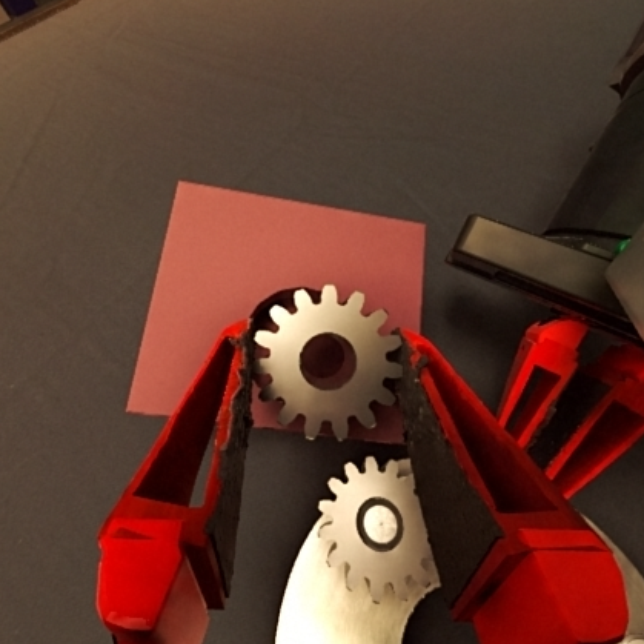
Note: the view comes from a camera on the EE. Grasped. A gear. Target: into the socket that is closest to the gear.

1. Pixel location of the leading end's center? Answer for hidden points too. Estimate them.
(322, 356)
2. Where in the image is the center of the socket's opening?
(301, 344)
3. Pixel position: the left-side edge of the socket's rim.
(241, 343)
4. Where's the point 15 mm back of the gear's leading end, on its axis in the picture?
(325, 358)
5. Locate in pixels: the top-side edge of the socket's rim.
(301, 286)
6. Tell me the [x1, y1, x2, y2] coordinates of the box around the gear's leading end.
[261, 295, 382, 418]
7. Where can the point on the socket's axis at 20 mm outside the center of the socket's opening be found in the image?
(308, 338)
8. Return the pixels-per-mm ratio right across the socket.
2.7
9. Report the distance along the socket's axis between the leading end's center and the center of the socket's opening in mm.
Unclear from nearly end-on: roughly 0 to 12 mm. A side view would help.
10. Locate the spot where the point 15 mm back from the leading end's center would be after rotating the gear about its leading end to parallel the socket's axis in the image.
(331, 352)
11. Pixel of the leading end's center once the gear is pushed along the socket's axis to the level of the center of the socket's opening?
(318, 357)
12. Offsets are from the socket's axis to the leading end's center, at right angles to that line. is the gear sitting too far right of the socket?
yes
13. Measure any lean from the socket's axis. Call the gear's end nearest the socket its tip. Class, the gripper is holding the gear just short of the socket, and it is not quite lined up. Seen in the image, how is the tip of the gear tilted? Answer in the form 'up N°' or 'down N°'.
up 7°
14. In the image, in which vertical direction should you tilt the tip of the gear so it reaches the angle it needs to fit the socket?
Down
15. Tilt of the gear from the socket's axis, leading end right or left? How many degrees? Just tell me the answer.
7 degrees right
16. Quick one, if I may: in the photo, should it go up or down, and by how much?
Up, 4.7 mm
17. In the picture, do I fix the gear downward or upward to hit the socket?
Fix it upward in the picture.
